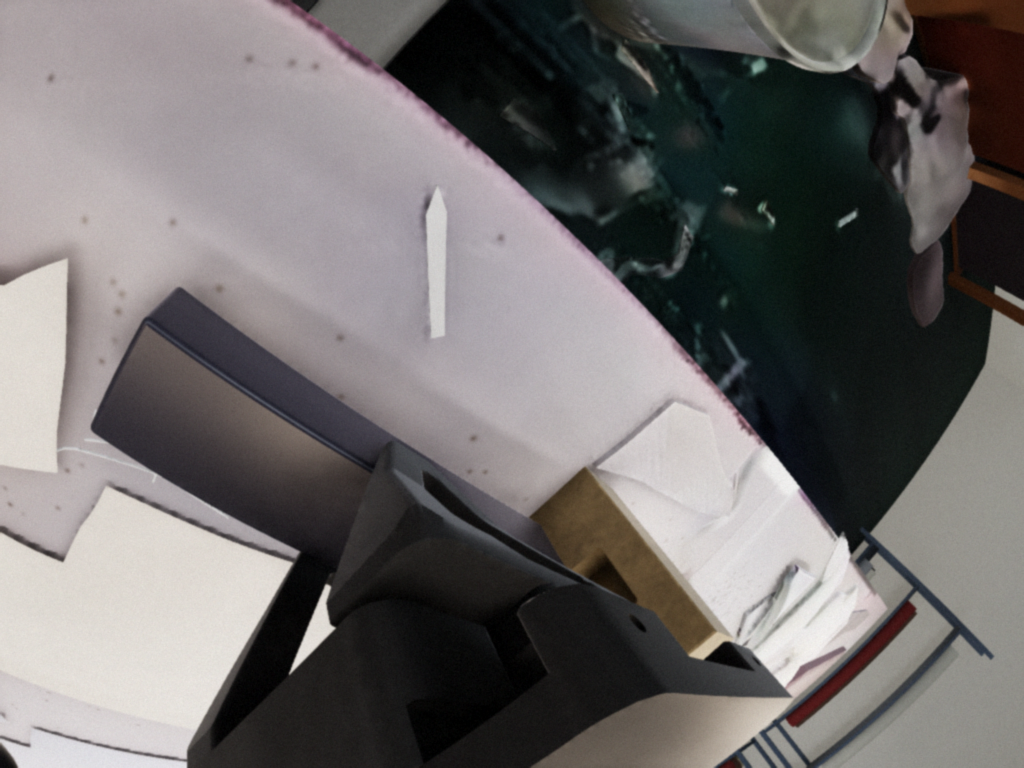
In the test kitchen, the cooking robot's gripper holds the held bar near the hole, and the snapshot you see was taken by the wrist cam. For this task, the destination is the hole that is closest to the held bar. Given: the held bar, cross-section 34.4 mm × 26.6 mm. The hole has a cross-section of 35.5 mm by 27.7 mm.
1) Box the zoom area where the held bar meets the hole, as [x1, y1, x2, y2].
[90, 208, 650, 768]
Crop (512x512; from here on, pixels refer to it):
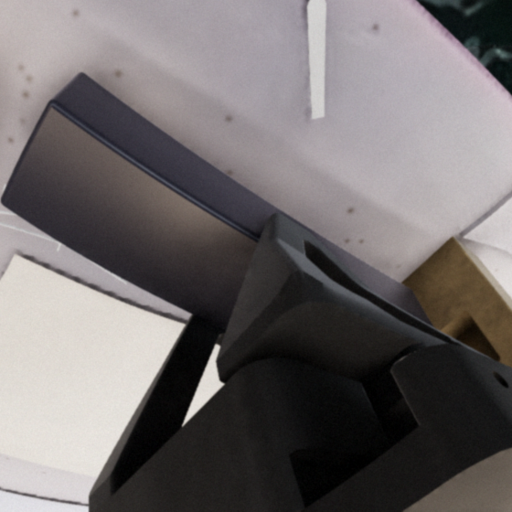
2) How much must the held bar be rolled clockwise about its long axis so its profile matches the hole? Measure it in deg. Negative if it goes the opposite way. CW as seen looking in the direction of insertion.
+1
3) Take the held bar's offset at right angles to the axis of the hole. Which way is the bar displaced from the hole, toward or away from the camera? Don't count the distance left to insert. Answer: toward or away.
away
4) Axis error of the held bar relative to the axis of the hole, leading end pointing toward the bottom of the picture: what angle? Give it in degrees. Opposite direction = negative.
+1
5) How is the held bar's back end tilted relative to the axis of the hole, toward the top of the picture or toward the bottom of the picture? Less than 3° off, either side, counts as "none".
none
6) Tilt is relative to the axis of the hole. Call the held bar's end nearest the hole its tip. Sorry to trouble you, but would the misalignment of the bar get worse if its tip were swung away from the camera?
No
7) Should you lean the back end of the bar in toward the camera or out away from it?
toward
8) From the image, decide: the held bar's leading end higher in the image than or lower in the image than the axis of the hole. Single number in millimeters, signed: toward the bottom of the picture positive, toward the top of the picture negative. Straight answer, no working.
-0.7
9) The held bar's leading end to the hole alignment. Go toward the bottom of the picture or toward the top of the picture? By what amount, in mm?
down, 0.7 mm
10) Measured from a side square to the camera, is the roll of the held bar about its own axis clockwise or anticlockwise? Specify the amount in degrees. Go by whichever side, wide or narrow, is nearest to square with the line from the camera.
clockwise, 31°
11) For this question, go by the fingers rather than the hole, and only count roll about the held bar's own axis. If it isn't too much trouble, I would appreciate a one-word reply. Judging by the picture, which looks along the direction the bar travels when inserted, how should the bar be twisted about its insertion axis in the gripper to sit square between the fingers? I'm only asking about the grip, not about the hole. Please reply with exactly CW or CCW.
CCW
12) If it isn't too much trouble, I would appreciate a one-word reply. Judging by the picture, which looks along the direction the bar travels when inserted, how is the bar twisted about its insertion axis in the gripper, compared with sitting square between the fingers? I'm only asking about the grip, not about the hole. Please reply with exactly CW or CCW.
CW
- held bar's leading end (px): (395, 338)
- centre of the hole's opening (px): (449, 361)
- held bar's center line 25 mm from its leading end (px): (351, 318)
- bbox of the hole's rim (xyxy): [402, 308, 501, 414]
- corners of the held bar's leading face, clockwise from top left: (357, 340), (412, 288), (439, 334), (376, 388)
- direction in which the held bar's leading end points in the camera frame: [0.65, 0.54, 0.53]
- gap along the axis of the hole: 13.4 mm
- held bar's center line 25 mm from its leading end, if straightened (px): (355, 321)
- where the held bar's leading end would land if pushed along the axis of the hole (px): (413, 345)
